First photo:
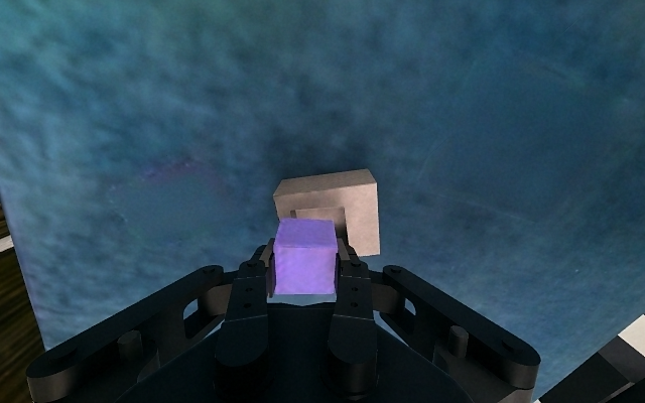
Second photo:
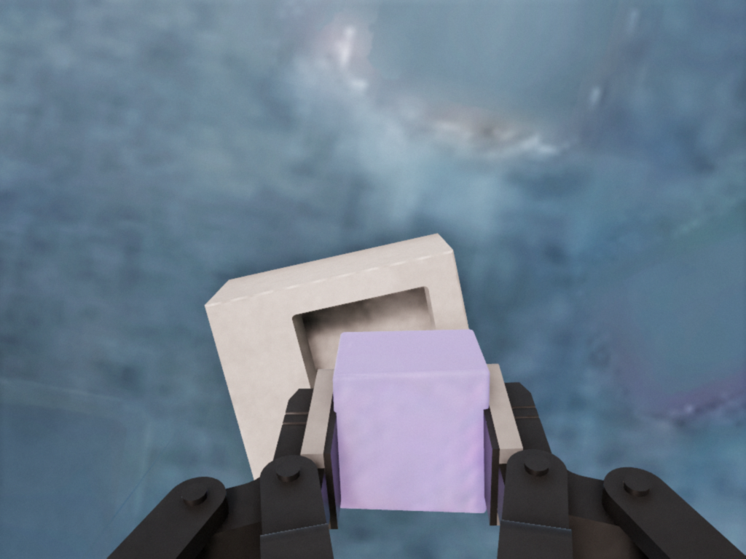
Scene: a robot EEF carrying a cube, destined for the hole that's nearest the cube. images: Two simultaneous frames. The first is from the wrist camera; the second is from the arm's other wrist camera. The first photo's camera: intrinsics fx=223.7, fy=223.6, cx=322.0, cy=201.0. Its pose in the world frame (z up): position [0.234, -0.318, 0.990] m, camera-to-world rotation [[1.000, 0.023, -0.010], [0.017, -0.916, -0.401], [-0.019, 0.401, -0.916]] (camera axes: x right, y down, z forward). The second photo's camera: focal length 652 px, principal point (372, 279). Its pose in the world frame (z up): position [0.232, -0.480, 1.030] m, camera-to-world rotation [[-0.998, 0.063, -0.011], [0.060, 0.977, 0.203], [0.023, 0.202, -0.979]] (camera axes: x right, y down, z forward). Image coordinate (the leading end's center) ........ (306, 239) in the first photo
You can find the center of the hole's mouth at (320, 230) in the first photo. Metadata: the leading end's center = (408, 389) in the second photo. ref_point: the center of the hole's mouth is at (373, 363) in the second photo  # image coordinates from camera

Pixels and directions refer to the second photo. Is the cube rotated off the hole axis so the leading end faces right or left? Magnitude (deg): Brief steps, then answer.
Leading end at (408, 389)
30 mm back along its center line: (409, 433)
If it were straight, that would be at (417, 433)
The difference has a component of 7.5 px left
At about 4.05 px/mm, that's 7.5 / 4.05 = 1.9 mm
Its back end leans asin(1.9 / 30) = 4° that way, so its leading end points right
So: right, 4°
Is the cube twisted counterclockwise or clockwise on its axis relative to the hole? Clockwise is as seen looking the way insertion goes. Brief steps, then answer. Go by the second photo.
Across its leading end, its midline runs from (343, 390) to (473, 388)
Matched to the hole, that would run from (345, 401) to (472, 377)
So it's rolled about 10° clockwise
So: clockwise
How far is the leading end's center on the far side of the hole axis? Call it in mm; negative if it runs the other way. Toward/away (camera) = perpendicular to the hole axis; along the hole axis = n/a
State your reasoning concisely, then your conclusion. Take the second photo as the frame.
The second photo: leading end at (408, 389), hole at (373, 363)
The first photo: leading end at (306, 239), hole at (320, 230)
Let g be the gap along the axis, d the offset away from the second photo's camera, and s the offset to the right in the second photo
s ≈ 9.2 mm
In the second photo it looks 8.3 mm out along the axis: 0.33 g + 0.94 d - 0.06 s = 8.3
In the first photo it looks 6.9 mm out along the axis: 0.52 g - 0.85 d + 0.1 s = 6.9
Solving: g = 17.1 mm, d = 3.4 mm
So: +3.4
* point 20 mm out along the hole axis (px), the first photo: (319, 244)
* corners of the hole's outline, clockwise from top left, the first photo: (289, 210), (344, 204), (349, 249), (298, 254)
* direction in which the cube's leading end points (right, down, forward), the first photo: [-0.04, -0.40, 0.91]
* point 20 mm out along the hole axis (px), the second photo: (375, 386)
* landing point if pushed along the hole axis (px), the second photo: (404, 369)
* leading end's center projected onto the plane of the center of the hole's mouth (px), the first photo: (308, 227)
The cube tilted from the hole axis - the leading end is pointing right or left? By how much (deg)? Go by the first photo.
left, 4°
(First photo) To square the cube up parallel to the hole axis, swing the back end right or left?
left
